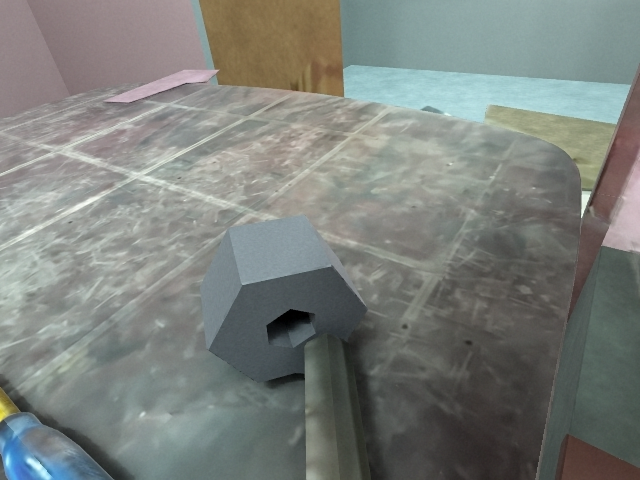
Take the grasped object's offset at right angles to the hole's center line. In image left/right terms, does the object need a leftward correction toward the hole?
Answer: Yes
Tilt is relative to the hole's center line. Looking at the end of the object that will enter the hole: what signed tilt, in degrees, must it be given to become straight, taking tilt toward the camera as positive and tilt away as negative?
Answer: 11°
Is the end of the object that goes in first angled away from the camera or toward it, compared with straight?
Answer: away
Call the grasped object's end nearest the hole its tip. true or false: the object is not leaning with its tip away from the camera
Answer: false
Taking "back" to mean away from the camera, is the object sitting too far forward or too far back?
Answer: too far back
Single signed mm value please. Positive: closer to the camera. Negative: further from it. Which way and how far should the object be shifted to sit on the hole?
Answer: 18
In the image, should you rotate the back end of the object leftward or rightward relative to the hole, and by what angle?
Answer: Rightward, 13°
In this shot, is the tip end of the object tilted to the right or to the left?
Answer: It's tilted to the right.
